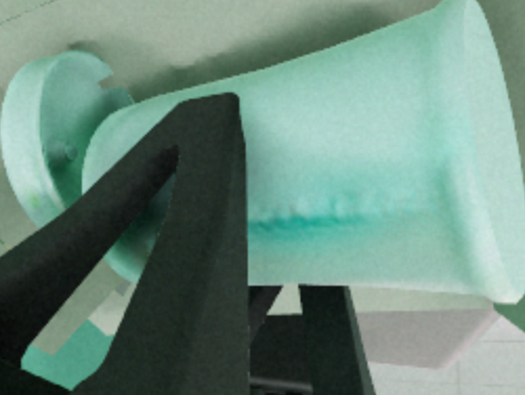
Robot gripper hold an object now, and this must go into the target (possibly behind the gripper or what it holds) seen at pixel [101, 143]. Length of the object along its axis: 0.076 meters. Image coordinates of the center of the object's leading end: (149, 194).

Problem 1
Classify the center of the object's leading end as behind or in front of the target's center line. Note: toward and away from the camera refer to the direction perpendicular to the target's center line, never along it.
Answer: behind
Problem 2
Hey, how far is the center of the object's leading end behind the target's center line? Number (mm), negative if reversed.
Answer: 2.6
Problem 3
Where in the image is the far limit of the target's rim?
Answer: (144, 139)
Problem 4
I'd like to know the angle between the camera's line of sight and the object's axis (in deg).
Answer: 49
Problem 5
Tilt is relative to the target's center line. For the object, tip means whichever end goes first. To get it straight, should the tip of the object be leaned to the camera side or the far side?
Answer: Lean it 12° to the camera side.
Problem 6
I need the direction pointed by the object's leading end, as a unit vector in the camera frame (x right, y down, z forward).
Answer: [-0.73, 0.13, 0.67]
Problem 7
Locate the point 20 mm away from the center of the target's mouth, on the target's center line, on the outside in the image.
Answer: (167, 128)
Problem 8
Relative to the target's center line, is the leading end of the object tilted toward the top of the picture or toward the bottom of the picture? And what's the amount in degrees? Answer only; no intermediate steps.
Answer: 0°
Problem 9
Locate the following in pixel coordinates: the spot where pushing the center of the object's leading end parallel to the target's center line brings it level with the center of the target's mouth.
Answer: (117, 199)
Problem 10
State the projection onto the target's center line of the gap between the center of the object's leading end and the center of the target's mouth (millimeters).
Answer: 9.8
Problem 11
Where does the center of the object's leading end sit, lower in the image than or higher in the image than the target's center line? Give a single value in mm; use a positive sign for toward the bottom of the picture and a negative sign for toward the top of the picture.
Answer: 15.7
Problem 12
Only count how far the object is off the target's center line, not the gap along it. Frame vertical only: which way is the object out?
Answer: Toward the bottom
